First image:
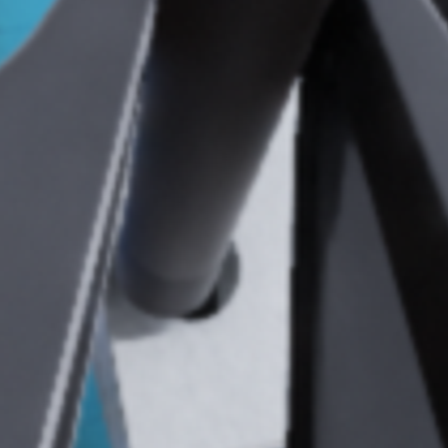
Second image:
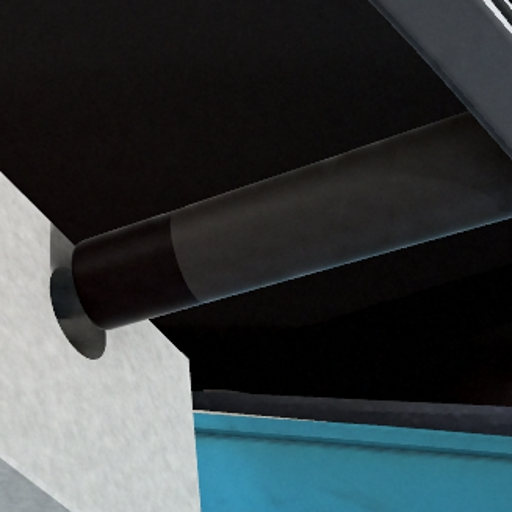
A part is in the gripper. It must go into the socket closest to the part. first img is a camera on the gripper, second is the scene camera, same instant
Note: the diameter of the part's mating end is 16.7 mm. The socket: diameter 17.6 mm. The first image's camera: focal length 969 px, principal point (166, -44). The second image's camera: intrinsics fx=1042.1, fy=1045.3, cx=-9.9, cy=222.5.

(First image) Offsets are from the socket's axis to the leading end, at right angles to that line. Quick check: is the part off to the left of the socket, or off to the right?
It's off to the left.

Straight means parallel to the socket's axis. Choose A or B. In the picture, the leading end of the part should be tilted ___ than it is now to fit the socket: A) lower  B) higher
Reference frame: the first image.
B

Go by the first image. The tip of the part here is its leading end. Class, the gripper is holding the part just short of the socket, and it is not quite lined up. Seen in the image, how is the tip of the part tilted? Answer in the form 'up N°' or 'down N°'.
down 7°

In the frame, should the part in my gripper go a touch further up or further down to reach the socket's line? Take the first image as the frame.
up

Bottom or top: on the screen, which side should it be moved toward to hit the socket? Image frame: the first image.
top
